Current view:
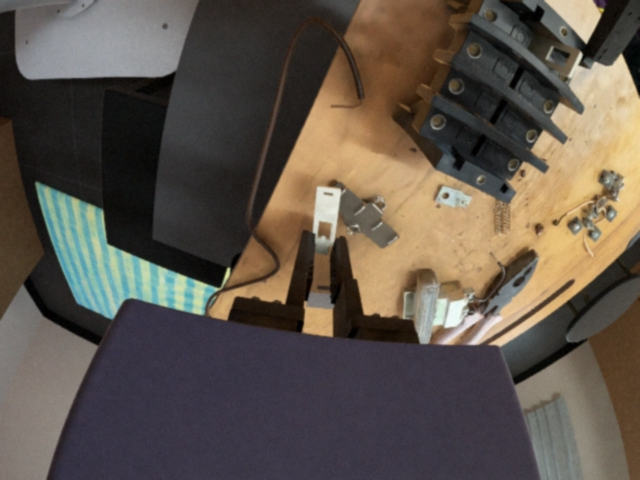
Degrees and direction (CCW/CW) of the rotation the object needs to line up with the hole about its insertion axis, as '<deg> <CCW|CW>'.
12 CCW

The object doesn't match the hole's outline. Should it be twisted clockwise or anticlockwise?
anticlockwise

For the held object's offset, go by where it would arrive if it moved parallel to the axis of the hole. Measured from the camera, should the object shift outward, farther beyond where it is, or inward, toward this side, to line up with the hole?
Inward

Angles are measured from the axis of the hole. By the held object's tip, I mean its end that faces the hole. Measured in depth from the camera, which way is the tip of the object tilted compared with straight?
Toward the camera

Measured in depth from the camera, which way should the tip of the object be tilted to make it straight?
Away from the camera

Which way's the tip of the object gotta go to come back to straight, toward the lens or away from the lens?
Away

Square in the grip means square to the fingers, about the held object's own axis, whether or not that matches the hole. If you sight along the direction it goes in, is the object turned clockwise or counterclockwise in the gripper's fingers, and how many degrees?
Clockwise, 13 degrees

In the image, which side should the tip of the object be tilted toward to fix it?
Left

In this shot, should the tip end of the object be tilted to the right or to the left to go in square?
It should be tilted to the left.

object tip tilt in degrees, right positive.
3

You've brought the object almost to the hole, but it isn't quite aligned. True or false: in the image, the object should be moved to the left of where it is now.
False

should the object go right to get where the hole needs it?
yes
